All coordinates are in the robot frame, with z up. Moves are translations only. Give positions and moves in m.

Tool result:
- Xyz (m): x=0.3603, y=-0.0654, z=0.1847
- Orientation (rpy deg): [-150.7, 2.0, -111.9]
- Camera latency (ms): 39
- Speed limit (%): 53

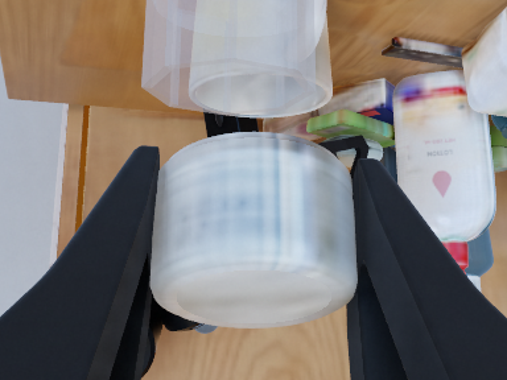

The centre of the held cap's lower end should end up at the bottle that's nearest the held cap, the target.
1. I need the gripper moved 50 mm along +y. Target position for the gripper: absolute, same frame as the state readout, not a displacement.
x=0.3603, y=-0.0154, z=0.1847

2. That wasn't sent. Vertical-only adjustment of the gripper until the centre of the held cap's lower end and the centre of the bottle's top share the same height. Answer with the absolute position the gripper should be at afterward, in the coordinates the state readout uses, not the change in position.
x=0.3603, y=-0.0654, z=0.1759
